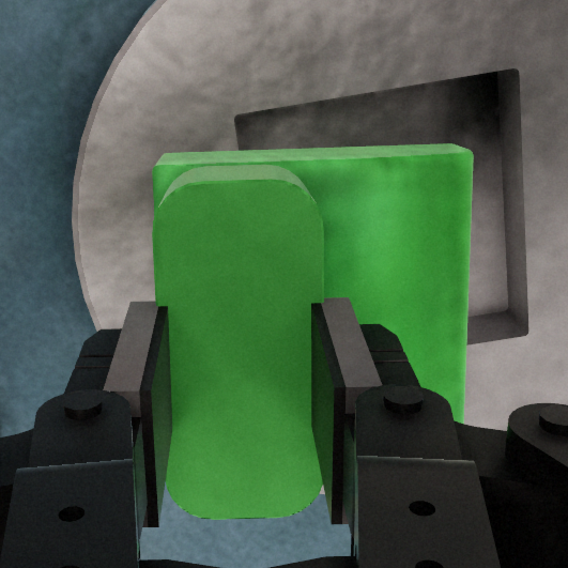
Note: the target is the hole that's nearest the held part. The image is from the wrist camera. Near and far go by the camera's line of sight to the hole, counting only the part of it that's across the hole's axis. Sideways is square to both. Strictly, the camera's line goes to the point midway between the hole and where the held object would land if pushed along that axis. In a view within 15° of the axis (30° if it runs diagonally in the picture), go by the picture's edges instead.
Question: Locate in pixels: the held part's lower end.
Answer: [309, 294]
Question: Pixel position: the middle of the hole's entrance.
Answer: [389, 231]
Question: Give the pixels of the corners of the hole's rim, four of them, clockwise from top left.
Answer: [233, 114], [519, 67], [529, 336], [273, 375]
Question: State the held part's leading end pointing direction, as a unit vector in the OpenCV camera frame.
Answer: [0.00, -0.24, 0.97]
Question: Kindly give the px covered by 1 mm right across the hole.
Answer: 4.1
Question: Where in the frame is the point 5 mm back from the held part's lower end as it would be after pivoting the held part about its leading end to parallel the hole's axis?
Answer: [312, 303]
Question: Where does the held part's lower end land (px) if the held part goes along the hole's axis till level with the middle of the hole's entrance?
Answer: [298, 258]
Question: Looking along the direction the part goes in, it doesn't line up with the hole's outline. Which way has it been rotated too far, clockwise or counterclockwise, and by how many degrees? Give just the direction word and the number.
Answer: clockwise 7
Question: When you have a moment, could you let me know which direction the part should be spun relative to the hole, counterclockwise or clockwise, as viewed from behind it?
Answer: Counterclockwise
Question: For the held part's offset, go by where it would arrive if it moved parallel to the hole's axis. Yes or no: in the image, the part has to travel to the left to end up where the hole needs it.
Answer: No
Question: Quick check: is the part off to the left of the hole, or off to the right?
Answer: It's off to the left.
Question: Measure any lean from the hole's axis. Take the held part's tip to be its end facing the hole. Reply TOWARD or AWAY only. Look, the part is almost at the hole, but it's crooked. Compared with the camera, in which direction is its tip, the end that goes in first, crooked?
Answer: AWAY
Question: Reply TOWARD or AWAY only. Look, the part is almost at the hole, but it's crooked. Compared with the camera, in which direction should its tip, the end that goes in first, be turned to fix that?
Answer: TOWARD
